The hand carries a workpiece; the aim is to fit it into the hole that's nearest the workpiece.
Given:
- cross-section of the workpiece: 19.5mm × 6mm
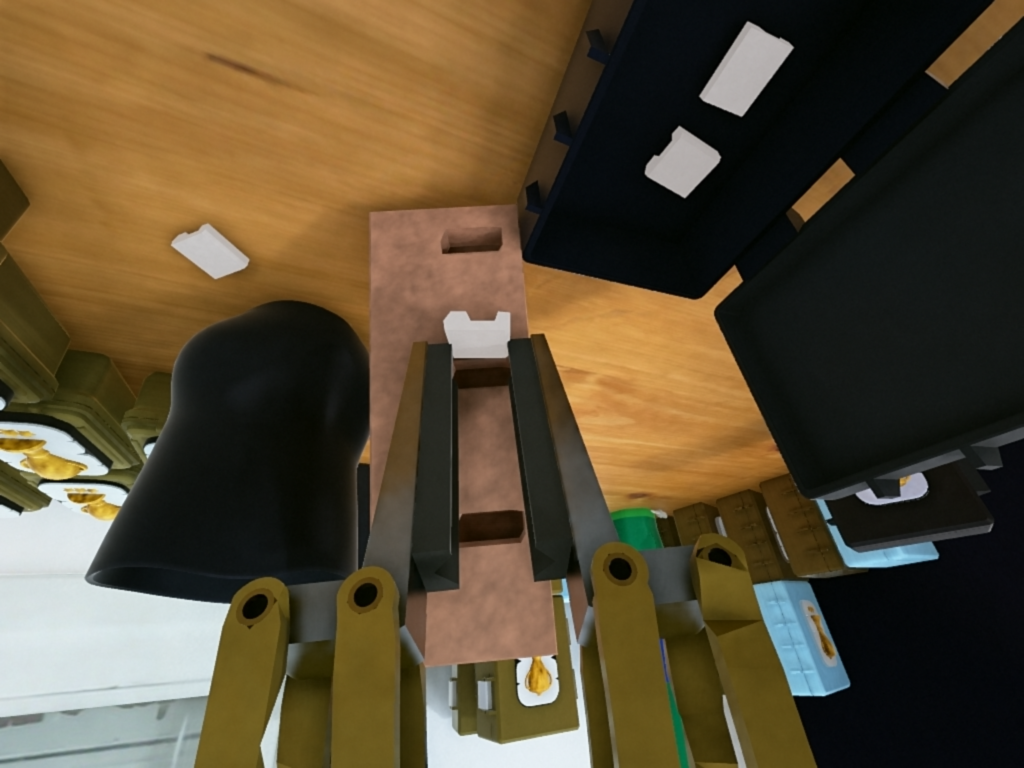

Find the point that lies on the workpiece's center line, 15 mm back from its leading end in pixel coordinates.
(478, 330)
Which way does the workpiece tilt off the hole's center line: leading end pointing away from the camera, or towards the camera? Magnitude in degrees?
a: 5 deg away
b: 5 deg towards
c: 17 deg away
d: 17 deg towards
b
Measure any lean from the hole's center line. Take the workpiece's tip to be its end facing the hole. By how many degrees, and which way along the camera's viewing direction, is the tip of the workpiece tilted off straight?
5° toward the camera
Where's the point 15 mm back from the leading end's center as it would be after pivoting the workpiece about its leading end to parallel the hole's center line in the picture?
(479, 335)
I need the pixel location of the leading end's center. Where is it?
(481, 349)
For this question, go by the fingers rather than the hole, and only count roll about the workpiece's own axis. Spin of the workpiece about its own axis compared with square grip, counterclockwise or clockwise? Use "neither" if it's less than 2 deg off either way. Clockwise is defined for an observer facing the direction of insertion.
clockwise
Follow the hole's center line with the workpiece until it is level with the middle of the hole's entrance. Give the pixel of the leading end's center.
(482, 358)
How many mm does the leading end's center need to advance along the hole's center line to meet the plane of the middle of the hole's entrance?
Hard to tell from nearly end-on: probably 7 to 23 mm. A side view would help.
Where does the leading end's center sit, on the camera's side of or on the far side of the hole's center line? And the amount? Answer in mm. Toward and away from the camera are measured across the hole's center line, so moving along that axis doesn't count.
5.3 mm to the far side
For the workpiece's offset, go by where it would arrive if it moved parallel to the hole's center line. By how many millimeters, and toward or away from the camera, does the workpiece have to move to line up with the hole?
5.3 mm toward the camera.
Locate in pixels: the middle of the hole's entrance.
(479, 373)
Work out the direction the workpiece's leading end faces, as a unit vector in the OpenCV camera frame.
[-0.01, 0.31, 0.95]
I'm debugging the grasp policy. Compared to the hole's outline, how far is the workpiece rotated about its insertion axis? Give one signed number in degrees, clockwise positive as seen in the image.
4°
